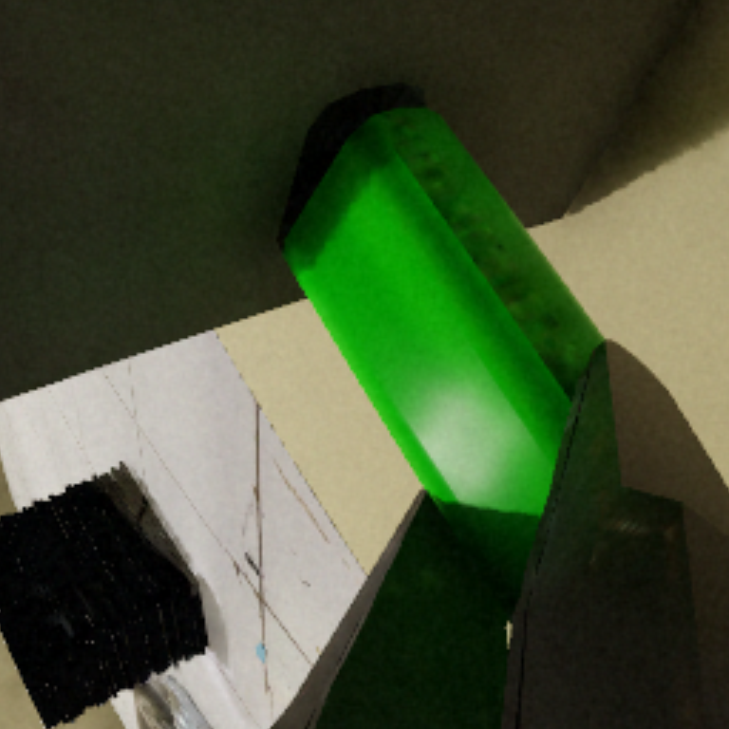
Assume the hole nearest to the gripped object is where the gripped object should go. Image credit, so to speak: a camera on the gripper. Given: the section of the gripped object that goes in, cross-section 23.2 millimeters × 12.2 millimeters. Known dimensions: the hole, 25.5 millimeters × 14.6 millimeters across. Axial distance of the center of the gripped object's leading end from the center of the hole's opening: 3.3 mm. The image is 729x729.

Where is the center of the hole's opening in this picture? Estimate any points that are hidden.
(349, 174)

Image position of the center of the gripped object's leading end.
(358, 187)

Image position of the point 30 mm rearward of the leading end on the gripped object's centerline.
(518, 423)

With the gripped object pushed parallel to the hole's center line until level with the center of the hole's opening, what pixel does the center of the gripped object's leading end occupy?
(343, 165)

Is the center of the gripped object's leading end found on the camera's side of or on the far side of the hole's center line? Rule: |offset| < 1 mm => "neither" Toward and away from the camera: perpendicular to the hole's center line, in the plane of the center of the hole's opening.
camera's side

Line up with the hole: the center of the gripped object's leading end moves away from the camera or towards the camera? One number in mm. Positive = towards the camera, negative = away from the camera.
-2.2

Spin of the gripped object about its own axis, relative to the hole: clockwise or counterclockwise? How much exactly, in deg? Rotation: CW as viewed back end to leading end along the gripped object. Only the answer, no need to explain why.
clockwise, 13°

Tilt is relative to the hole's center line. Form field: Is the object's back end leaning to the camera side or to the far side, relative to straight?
The back end leans 3° to the far side.

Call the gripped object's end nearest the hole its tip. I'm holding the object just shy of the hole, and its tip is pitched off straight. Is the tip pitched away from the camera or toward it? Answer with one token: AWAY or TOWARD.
TOWARD

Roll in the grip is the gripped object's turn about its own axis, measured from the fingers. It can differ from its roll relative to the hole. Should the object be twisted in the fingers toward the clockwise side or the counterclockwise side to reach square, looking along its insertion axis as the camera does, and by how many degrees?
the clockwise side, 11 degrees

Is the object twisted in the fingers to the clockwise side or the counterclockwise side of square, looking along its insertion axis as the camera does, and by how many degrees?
the counterclockwise side, 11 degrees
